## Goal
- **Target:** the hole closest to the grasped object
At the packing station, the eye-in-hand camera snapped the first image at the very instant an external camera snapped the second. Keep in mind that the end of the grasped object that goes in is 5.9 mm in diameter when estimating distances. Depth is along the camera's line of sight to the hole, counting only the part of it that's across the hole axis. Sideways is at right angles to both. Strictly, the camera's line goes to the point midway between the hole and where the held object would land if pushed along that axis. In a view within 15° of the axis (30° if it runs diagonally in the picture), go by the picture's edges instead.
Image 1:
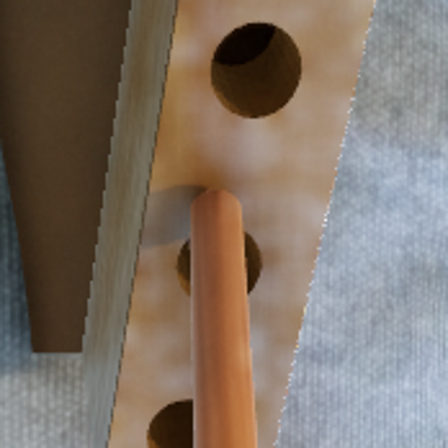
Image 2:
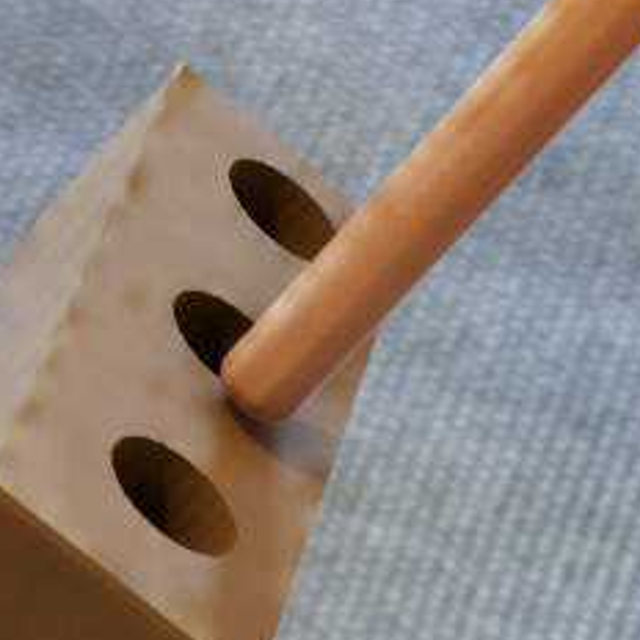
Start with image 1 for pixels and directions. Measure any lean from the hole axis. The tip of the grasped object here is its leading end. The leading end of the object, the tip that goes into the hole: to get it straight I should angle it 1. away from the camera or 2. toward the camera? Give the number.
1
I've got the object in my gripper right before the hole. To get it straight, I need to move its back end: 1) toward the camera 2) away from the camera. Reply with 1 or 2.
1
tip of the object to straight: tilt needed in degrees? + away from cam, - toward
+13°
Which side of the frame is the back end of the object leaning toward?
Left
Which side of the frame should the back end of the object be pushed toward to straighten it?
Right
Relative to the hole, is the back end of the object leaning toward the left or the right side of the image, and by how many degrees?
Toward the left side, 9 degrees
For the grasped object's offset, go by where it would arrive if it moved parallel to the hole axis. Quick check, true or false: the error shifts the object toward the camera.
True
